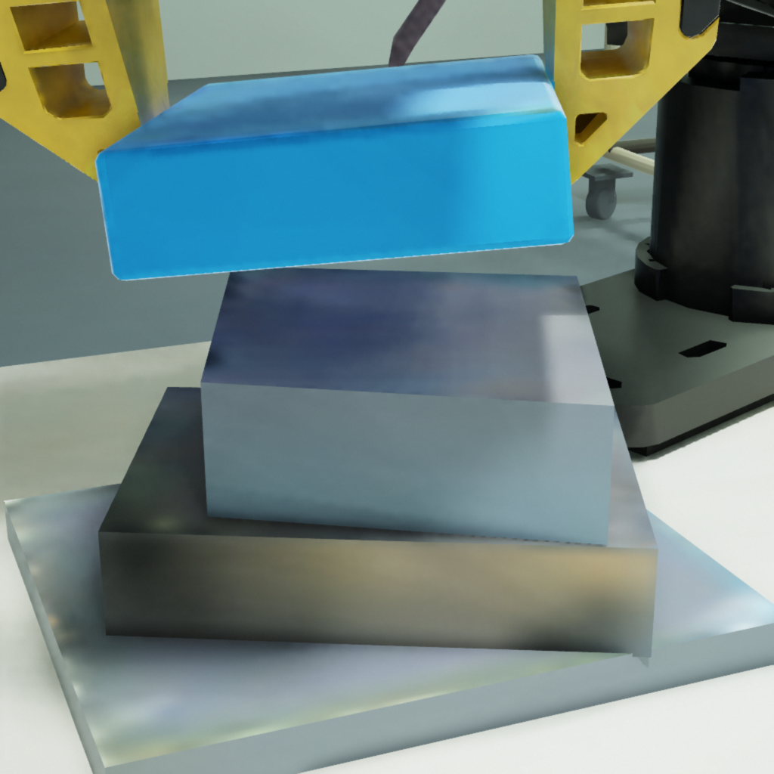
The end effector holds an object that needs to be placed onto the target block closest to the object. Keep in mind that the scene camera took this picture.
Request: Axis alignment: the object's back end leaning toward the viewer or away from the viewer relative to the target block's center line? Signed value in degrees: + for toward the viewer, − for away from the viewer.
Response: -4

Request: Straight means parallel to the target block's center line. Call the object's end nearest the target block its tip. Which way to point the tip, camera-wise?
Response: Away from the camera.

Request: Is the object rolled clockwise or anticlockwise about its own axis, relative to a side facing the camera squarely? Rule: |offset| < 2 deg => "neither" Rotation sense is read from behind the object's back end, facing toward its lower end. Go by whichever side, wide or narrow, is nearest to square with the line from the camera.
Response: Clockwise

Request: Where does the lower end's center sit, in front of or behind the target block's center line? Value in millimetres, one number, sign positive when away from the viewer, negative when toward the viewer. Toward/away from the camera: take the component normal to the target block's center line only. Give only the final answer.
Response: 0
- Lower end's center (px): (359, 204)
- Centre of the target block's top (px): (398, 326)
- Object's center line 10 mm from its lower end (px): (353, 146)
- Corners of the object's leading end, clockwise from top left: (97, 286), (214, 177), (547, 146), (575, 245)
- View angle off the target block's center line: 71 deg
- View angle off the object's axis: 80 deg
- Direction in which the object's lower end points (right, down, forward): [0.10, 0.95, 0.28]
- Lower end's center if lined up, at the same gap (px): (398, 204)
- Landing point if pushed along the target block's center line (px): (361, 326)
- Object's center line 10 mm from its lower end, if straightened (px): (359, 147)
